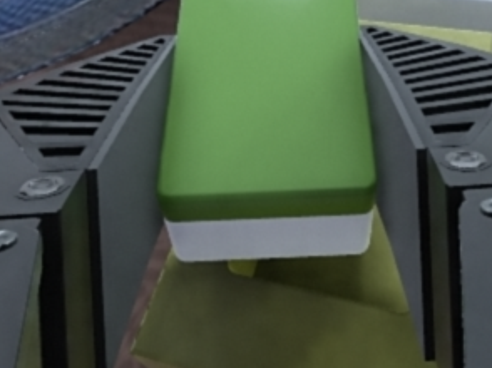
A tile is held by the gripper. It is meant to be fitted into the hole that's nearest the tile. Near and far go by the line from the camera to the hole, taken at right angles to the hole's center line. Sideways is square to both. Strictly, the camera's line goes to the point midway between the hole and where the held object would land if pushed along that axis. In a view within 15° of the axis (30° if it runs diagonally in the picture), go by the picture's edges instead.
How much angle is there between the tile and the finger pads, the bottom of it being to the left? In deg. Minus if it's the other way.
0
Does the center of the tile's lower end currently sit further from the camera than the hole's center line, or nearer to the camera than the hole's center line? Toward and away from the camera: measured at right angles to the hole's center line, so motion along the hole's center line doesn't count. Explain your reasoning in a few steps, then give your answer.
Bottom at [273, 136], hole at [346, 163]
Gap along the axis ≈ 7.0 mm
Pushed straight in, it lands at [281, 153]
Its miss has a component of 37.3 px further from the camera
Scale that way ≈ 4.3 px/mm
Offset = 37.3 / 4.3 = 8.7 mm
Final answer: Further
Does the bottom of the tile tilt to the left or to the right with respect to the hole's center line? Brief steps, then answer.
Bottom at [273, 136]
20 mm back along its center line: [269, 80]
If it were straight, that would be at [247, 82]
The difference has a component of 21.0 px to the right
At about 5.35 px/mm, that's 21.0 / 5.35 = 3.9 mm
Its tail end leans asin(3.9 / 20) = 11° that way, so its bottom points to the left
Final answer: Left
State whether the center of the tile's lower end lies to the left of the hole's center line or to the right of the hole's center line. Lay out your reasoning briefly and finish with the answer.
Bottom at [273, 136], hole at [346, 163]
Gap along the axis ≈ 7.0 mm
Pushed straight in, it lands at [281, 153]
Its miss has a component of 56.7 px to the left
Scale that way ≈ 4.78 px/mm
Offset = 56.7 / 4.78 = 11.9 mm
Final answer: Left
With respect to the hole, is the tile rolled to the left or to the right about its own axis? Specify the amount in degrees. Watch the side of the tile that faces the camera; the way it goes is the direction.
18° right
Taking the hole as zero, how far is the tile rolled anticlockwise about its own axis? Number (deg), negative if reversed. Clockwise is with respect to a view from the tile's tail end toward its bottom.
+18
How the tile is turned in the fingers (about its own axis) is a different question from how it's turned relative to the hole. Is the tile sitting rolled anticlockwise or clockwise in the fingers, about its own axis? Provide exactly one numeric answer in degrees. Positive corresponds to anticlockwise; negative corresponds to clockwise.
-1
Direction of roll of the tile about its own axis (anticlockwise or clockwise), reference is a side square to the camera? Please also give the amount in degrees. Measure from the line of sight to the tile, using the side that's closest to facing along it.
4° clockwise
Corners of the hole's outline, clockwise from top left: [299, 52], [451, 70], [412, 315], [224, 270]
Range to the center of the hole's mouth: 15.5 cm
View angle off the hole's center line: 29°
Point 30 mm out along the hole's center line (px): [317, 81]
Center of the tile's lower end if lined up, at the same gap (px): [340, 146]
